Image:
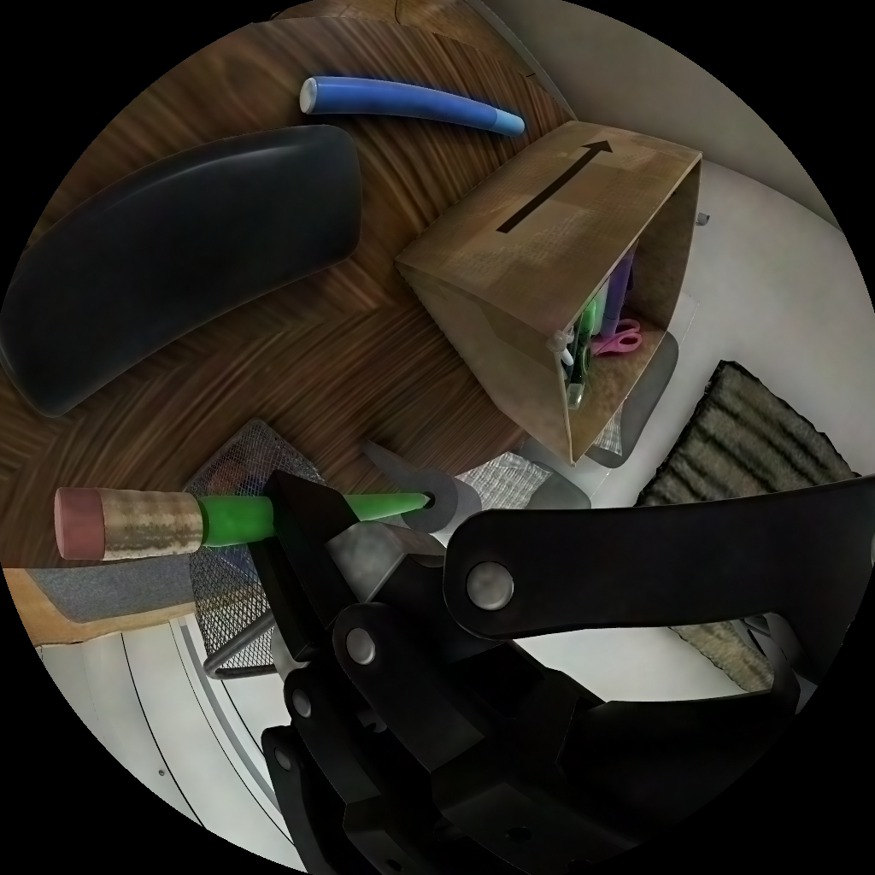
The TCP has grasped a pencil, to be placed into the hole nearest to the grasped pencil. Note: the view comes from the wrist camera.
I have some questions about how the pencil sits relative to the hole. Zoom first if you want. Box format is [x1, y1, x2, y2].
[360, 450, 460, 550]
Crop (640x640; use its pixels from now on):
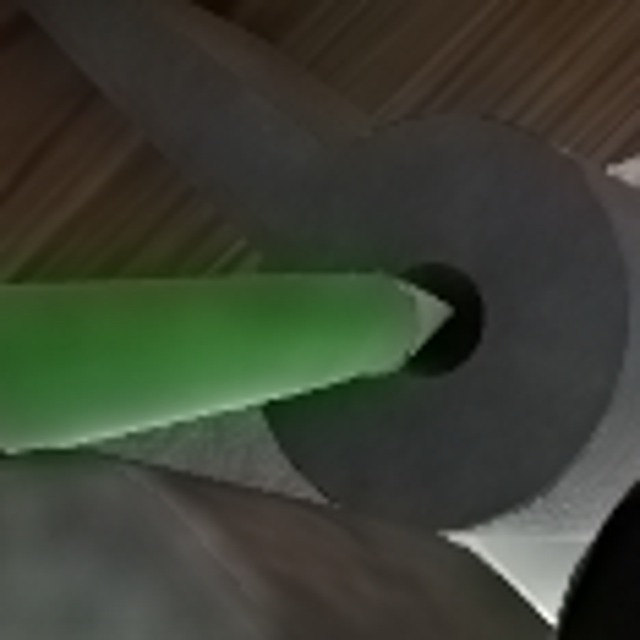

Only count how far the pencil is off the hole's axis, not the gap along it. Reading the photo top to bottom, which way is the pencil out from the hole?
Toward the top

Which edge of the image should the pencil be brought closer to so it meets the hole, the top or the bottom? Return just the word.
bottom

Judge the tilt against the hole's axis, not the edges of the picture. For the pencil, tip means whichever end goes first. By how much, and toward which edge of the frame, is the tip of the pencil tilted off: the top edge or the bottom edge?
6° toward the top edge

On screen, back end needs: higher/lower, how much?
Higher, 6°

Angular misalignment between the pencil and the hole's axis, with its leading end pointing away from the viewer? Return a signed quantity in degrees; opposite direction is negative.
+12

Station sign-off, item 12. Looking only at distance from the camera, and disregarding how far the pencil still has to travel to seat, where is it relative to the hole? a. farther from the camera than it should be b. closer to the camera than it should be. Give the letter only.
b

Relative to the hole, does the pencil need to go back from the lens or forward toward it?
Back from the lens, 2.5 mm.
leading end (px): x=445, y=311
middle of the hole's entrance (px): x=430, y=319
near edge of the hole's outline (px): x=482, y=334
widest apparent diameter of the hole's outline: 116 px
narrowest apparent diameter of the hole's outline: 104 px
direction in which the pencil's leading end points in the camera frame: [0.23, 0.15, 0.96]
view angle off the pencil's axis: 15°
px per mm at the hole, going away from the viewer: 9.2
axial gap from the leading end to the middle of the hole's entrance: 0.26 cm
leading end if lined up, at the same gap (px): x=419, y=316
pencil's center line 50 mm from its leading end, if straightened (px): x=165, y=225
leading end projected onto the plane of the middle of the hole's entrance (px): x=456, y=314
